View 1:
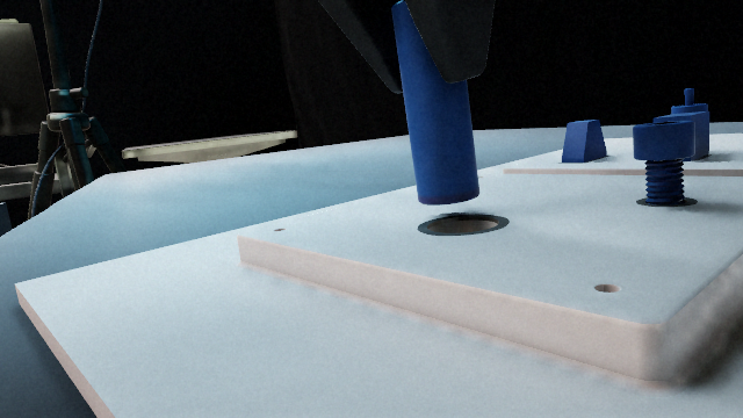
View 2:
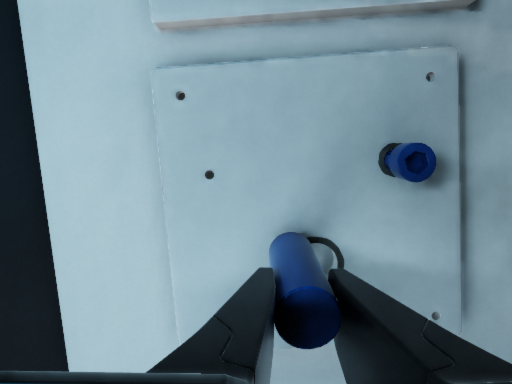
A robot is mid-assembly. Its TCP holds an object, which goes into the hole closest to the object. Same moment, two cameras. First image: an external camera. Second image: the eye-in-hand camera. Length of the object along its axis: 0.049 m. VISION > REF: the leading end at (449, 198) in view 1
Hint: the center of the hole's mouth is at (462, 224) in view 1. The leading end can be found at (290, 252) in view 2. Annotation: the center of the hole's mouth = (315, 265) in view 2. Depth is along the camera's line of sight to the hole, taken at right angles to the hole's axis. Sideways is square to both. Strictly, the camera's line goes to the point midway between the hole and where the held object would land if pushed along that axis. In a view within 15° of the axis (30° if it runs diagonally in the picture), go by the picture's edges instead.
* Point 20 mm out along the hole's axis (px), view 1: (455, 141)
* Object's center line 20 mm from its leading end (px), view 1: (439, 121)
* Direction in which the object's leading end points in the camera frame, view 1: [0.15, 0.97, 0.19]
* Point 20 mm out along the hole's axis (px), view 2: (325, 283)
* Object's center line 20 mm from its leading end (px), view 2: (296, 272)
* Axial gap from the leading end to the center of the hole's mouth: 0.005 m
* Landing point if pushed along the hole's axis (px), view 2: (289, 249)
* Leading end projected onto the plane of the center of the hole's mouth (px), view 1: (450, 215)

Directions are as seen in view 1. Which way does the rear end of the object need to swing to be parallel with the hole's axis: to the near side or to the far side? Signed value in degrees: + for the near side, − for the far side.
-1

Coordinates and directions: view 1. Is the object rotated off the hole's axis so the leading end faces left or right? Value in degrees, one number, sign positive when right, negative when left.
+2

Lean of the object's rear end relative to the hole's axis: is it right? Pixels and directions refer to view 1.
No

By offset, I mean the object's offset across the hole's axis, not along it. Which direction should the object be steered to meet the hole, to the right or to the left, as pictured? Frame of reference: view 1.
It should be steered to the right.

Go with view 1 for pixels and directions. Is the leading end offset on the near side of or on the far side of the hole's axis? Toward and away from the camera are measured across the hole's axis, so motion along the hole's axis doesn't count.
Far side

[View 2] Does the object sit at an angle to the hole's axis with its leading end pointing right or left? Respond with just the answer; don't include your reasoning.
Right

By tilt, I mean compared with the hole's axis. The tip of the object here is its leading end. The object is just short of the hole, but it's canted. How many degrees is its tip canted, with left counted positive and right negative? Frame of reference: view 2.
-2°
